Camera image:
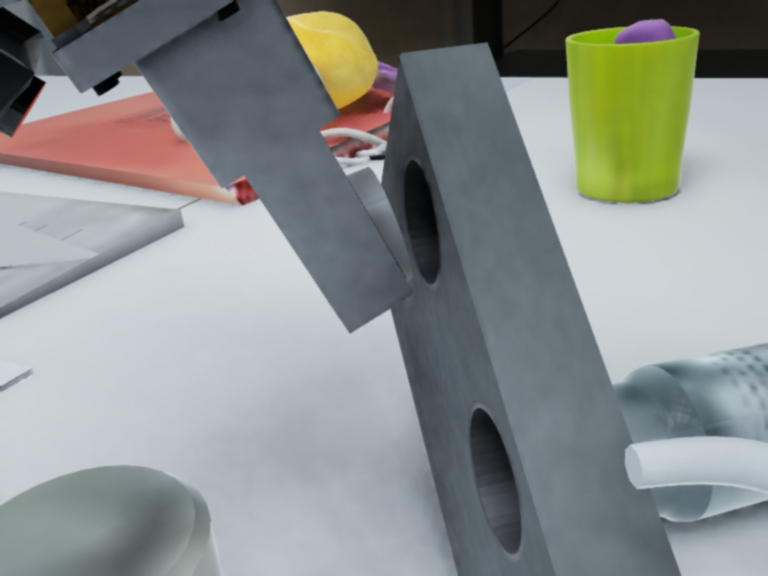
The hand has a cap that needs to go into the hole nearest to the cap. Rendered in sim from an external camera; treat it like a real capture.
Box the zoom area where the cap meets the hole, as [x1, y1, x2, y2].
[260, 90, 530, 360]
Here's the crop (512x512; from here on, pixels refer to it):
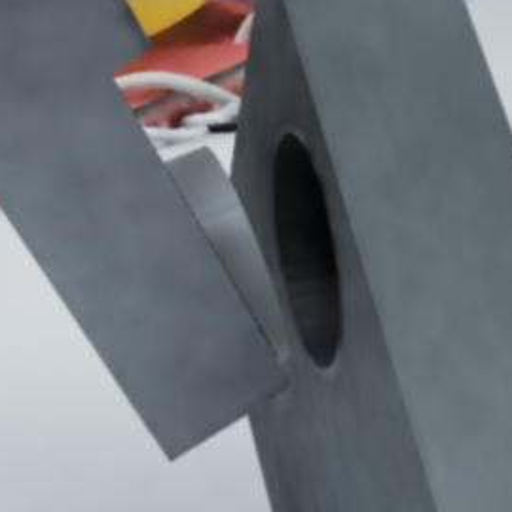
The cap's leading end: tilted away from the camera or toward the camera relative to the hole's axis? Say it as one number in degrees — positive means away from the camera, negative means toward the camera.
-4
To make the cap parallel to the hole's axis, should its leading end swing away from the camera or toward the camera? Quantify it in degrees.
away, 4°
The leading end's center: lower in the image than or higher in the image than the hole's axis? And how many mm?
higher, 0.9 mm
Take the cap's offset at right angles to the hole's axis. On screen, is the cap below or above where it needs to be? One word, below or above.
above
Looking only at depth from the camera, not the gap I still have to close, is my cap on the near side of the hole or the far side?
It's on the far side.
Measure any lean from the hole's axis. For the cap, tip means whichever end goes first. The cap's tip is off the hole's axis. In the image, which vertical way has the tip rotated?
Up
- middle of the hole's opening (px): [304, 251]
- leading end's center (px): [245, 253]
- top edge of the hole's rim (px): [286, 133]
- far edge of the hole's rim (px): [279, 255]
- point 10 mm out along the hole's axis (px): [218, 265]
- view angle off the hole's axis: 77°
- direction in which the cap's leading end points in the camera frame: [0.93, -0.37, 0.08]
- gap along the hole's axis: 6.2 mm
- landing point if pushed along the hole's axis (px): [297, 245]
